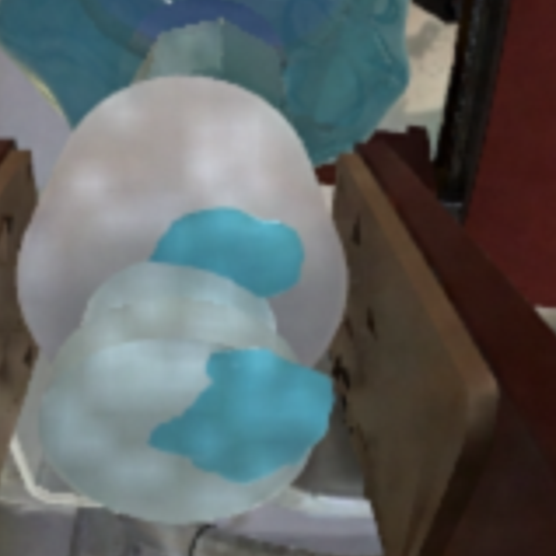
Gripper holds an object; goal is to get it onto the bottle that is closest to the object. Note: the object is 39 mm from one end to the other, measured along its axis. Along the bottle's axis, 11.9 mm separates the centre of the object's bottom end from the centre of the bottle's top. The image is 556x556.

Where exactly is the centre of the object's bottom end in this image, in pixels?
[184, 202]

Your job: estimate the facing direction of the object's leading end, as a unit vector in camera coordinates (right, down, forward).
[-0.03, -0.36, 0.93]

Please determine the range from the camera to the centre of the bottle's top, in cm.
8.7 cm

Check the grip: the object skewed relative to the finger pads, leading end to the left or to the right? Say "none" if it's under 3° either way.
none

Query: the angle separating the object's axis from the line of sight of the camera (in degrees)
26°

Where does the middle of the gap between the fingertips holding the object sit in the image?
[183, 242]

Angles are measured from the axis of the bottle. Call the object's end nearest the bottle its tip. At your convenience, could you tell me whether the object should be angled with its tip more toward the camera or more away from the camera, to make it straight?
Toward

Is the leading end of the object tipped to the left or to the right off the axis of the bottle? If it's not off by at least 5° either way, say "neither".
neither

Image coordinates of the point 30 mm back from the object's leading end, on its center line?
[179, 371]

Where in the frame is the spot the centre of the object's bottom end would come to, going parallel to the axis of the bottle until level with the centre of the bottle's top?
[189, 154]

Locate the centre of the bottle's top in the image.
[207, 154]

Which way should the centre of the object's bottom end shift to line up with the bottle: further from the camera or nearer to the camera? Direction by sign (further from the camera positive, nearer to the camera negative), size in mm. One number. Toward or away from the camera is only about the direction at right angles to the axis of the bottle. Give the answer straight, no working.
-0.2

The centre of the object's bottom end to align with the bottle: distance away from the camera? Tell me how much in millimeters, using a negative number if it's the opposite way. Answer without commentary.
-0.2

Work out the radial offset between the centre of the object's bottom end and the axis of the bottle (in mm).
2.4 mm
